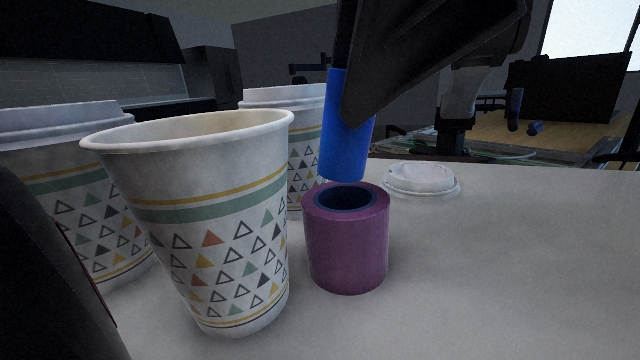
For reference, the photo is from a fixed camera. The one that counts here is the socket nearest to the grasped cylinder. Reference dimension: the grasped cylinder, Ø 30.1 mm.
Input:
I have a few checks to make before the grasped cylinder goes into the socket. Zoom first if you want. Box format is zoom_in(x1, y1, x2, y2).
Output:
zoom_in(270, 100, 420, 250)
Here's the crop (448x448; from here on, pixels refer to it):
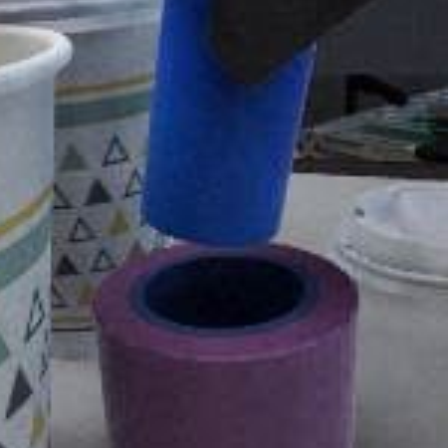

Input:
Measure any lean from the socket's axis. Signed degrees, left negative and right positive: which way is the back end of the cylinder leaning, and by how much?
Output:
+11°

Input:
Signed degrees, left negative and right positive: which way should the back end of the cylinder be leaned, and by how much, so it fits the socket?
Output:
-11°

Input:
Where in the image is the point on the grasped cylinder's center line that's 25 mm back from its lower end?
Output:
(227, 102)

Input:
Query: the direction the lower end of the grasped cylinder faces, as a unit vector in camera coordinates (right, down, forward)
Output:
[-0.11, 0.90, 0.41]

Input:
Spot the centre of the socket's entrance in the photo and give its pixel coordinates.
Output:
(223, 288)

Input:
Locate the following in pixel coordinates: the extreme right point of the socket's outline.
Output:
(305, 286)

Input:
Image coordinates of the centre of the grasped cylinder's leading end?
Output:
(209, 218)

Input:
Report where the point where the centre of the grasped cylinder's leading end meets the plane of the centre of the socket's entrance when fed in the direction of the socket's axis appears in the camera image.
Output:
(212, 290)

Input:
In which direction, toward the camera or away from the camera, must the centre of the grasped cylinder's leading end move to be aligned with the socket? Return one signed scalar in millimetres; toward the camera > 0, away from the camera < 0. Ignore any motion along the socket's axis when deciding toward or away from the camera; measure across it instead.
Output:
-0.8

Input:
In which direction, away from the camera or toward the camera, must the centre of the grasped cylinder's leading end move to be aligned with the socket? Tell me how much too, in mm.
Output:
Away, 0.8 mm

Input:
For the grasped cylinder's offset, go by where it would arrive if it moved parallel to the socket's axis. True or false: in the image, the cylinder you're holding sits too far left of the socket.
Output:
True

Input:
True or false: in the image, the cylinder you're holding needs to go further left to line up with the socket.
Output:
False

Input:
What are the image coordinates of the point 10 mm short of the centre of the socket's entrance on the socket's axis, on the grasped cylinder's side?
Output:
(221, 247)

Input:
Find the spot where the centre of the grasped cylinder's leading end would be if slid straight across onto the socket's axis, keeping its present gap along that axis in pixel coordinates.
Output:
(220, 216)
